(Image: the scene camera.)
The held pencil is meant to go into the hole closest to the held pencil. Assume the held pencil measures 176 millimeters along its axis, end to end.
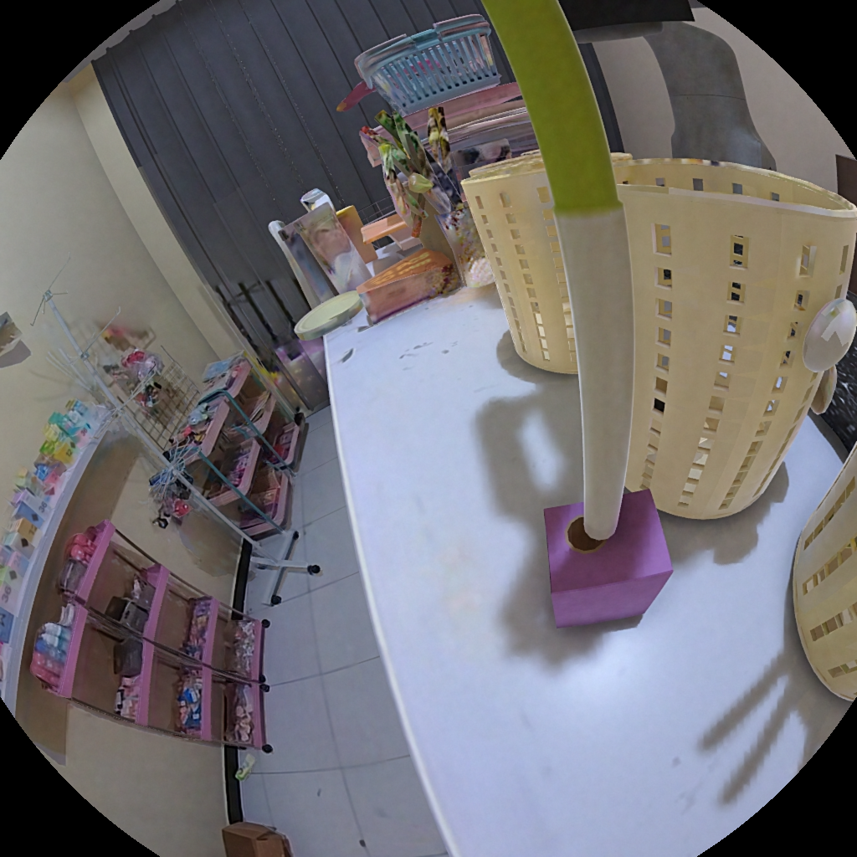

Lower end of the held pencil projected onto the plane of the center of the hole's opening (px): [598, 537]
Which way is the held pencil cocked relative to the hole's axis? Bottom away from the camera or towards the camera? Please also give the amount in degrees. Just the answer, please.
Towards, 2°
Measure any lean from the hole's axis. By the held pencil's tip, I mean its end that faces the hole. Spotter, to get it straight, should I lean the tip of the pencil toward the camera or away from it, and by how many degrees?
Away from the camera, 2°
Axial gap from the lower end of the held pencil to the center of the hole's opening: 5 mm
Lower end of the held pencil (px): [599, 528]
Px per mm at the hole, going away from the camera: 3.8
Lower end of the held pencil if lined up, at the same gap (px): [586, 523]
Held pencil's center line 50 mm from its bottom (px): [603, 312]
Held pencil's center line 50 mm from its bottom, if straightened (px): [601, 318]
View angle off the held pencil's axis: 29°
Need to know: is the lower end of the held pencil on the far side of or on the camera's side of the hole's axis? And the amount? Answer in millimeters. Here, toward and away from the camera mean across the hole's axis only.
Camera's side, 1 mm
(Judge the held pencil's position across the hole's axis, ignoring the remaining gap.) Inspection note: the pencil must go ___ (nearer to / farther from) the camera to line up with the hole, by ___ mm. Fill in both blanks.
Farther from, 1 mm
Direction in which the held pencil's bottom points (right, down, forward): [0.33, 0.71, 0.62]
